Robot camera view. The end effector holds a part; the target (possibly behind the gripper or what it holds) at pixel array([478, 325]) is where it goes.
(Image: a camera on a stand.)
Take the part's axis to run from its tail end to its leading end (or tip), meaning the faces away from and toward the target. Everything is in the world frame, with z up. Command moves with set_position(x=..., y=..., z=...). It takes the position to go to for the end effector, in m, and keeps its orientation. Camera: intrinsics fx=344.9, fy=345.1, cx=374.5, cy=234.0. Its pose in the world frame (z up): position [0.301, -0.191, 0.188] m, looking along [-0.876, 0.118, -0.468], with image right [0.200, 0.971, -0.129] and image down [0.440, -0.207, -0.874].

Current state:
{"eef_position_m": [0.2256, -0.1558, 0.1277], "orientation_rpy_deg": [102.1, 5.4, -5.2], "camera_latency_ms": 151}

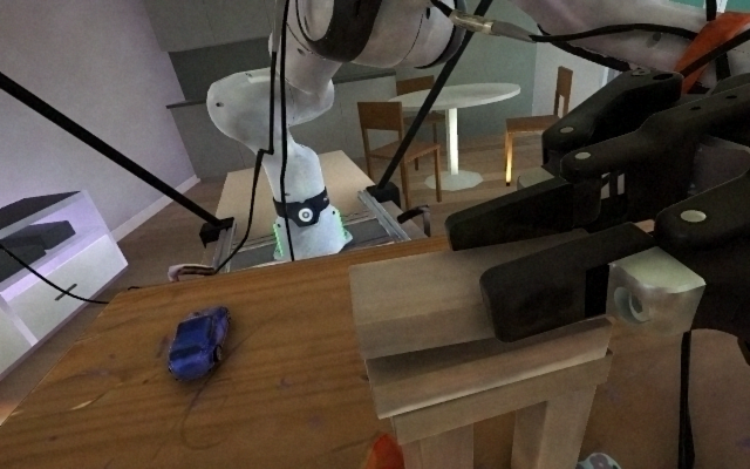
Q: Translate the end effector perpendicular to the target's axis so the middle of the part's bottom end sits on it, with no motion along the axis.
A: set_position(x=0.2252, y=-0.1555, z=0.1277)
